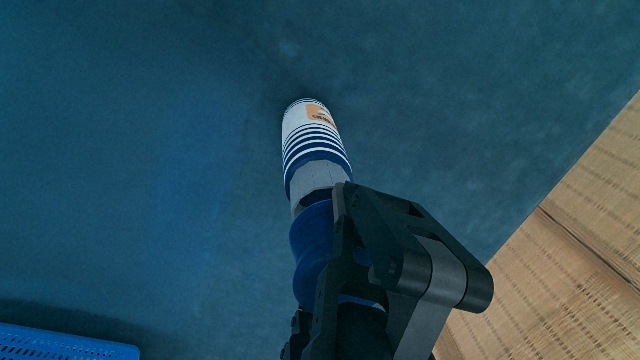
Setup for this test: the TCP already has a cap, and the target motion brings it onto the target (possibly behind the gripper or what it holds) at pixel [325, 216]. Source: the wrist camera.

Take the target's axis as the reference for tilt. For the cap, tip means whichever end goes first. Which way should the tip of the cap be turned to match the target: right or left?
Right
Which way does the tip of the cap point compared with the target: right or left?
Left
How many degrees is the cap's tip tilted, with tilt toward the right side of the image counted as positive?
-4°
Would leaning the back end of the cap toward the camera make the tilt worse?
No
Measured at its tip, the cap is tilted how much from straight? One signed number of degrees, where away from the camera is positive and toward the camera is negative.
-3°
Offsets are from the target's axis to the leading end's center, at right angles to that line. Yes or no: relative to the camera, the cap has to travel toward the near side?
Yes
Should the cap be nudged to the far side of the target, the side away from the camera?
No
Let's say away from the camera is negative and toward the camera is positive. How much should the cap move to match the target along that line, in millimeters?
+4.9 mm
